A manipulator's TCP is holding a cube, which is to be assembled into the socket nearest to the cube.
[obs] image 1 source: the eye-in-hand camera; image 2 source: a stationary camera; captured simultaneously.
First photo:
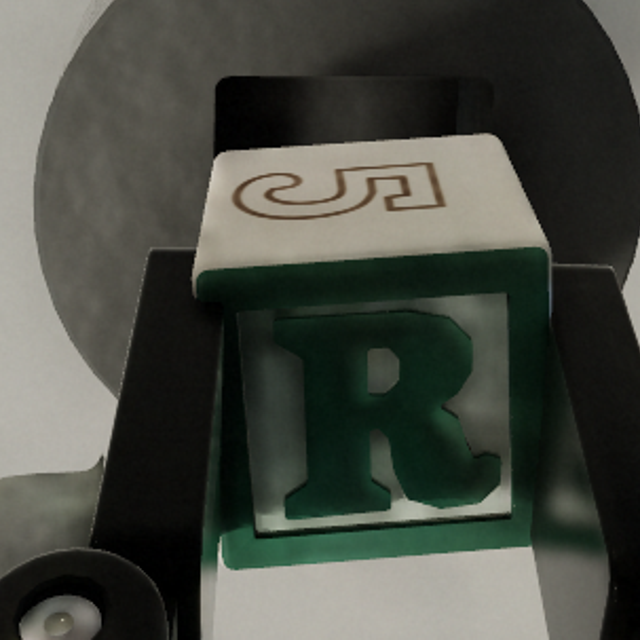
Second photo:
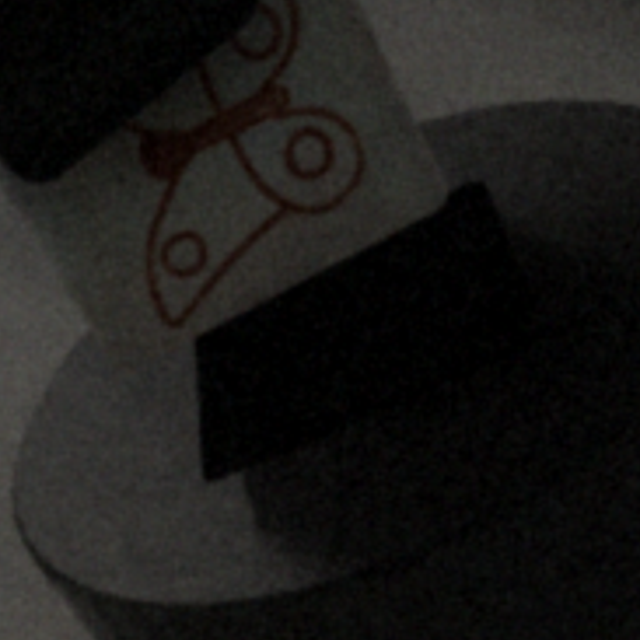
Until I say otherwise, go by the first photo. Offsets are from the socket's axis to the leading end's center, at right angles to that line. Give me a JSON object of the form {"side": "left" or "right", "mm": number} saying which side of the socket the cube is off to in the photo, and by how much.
{"side": "left", "mm": 1.1}
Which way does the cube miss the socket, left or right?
left
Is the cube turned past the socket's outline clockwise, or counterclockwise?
counterclockwise
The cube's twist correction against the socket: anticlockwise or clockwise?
The twist correction is clockwise.
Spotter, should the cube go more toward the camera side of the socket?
Yes
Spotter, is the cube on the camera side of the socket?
No
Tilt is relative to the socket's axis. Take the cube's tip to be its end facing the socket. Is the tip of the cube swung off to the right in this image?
Yes.
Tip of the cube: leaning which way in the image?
Right
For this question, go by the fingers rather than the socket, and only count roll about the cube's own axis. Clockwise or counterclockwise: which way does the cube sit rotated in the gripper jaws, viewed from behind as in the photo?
Counterclockwise
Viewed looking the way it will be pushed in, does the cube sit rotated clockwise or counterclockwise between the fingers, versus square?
counterclockwise
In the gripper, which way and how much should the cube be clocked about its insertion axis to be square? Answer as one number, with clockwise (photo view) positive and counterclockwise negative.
6°
